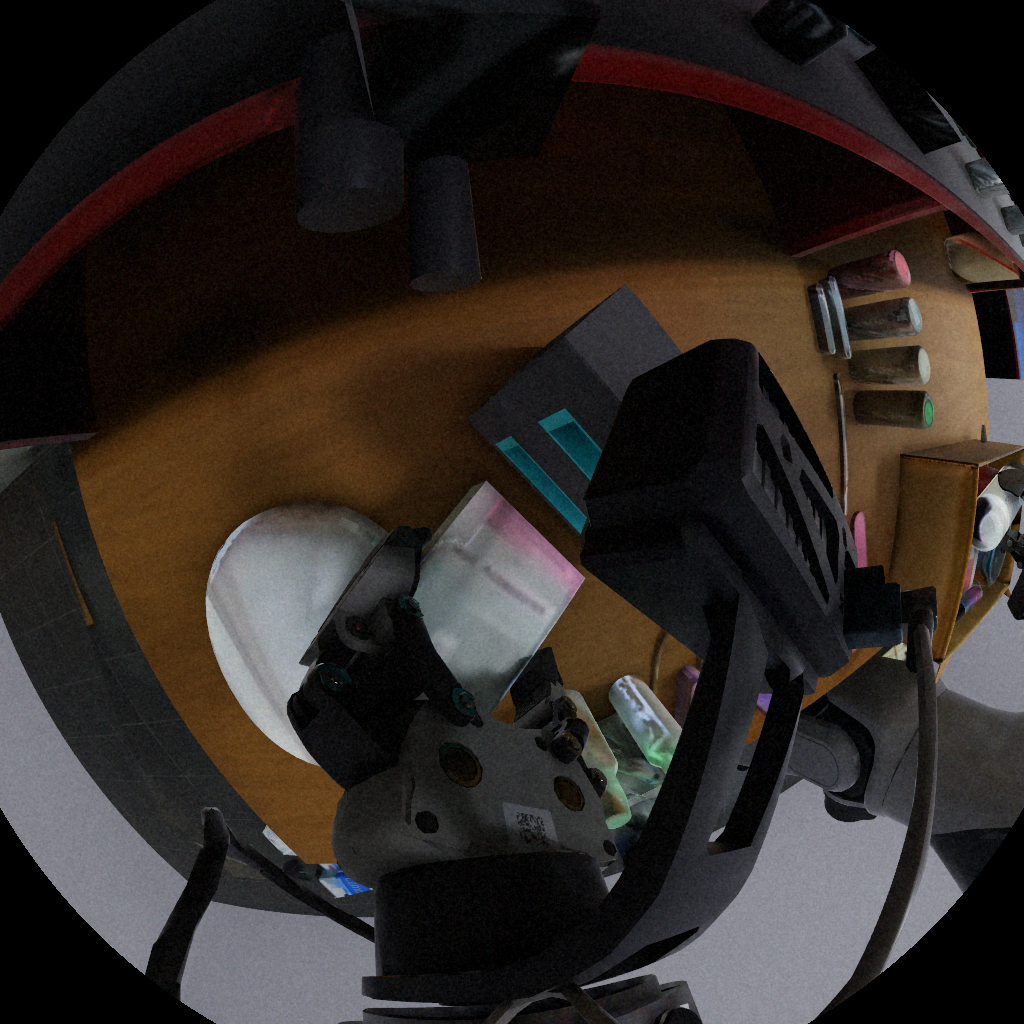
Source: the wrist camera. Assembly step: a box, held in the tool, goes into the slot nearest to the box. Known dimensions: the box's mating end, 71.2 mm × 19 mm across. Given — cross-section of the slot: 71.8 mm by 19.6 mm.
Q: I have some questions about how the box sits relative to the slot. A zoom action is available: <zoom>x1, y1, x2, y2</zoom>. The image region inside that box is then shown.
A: <zoom>270, 330, 640, 700</zoom>
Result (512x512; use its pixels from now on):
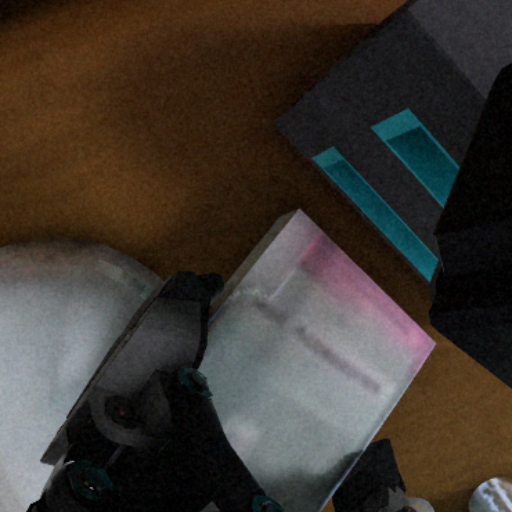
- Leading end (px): (359, 281)
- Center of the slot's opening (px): (399, 234)
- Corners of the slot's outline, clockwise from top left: (323, 168), (343, 159), (473, 300), (445, 297)
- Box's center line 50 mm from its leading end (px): (274, 392)
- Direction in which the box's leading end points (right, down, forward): [0.59, -0.73, 0.35]
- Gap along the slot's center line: 22.7 mm
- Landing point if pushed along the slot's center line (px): (397, 235)
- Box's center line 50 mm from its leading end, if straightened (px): (267, 387)
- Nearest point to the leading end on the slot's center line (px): (360, 280)
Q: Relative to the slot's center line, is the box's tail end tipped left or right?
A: Right
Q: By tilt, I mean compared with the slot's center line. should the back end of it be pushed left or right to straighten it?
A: left
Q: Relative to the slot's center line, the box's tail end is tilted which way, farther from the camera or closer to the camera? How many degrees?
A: Closer, 5 degrees
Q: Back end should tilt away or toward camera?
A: away
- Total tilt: 6 degrees
